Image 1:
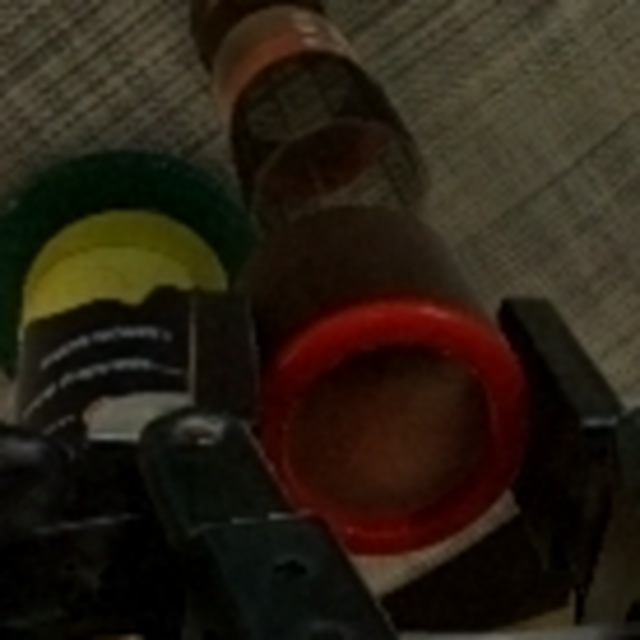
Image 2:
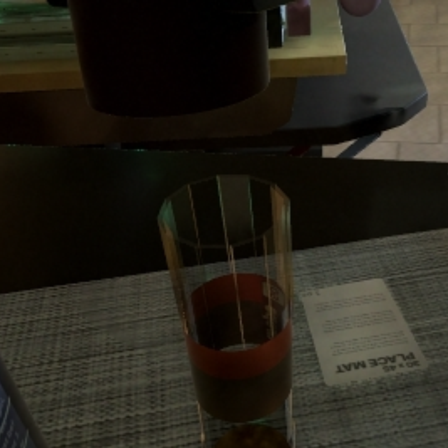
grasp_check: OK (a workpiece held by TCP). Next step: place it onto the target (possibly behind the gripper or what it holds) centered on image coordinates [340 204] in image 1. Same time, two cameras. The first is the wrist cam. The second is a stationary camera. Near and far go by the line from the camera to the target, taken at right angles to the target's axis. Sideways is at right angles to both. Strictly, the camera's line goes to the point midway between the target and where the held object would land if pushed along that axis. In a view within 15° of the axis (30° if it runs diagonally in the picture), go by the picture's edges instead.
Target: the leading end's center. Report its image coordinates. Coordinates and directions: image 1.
[350, 321]

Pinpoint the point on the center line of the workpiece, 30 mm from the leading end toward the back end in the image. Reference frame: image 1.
[376, 418]

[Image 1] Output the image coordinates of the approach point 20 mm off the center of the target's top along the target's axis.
[363, 259]

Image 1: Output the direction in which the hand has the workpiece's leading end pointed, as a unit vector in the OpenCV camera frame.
[0.04, -0.24, 0.97]

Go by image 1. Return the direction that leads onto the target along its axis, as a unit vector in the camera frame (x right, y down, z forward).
[-0.04, -0.35, 0.94]

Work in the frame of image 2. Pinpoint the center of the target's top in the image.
[223, 208]

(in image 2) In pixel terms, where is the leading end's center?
[179, 89]

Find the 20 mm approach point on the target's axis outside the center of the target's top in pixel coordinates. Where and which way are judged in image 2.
[213, 135]

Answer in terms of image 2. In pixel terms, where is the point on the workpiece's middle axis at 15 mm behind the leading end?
[168, 13]

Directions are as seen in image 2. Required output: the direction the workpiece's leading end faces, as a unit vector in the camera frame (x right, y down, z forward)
[0.07, 0.84, 0.53]

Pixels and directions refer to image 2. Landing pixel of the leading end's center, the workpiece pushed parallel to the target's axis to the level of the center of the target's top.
[200, 213]

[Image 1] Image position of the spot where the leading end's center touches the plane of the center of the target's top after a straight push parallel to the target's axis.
[316, 225]

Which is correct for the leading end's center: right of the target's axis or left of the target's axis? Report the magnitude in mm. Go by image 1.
Left, 5.4 mm

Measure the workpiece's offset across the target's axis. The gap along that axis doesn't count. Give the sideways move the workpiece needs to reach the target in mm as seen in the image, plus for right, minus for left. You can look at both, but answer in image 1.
+5.4 mm

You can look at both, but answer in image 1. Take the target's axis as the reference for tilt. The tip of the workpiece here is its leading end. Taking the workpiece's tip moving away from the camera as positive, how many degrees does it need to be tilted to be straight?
-8°

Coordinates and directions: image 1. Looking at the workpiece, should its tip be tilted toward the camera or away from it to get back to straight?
toward

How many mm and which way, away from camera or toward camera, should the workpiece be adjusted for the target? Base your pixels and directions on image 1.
2.2 mm toward the camera.

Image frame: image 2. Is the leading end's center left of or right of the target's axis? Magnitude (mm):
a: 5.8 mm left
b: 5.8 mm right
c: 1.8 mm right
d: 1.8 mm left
a
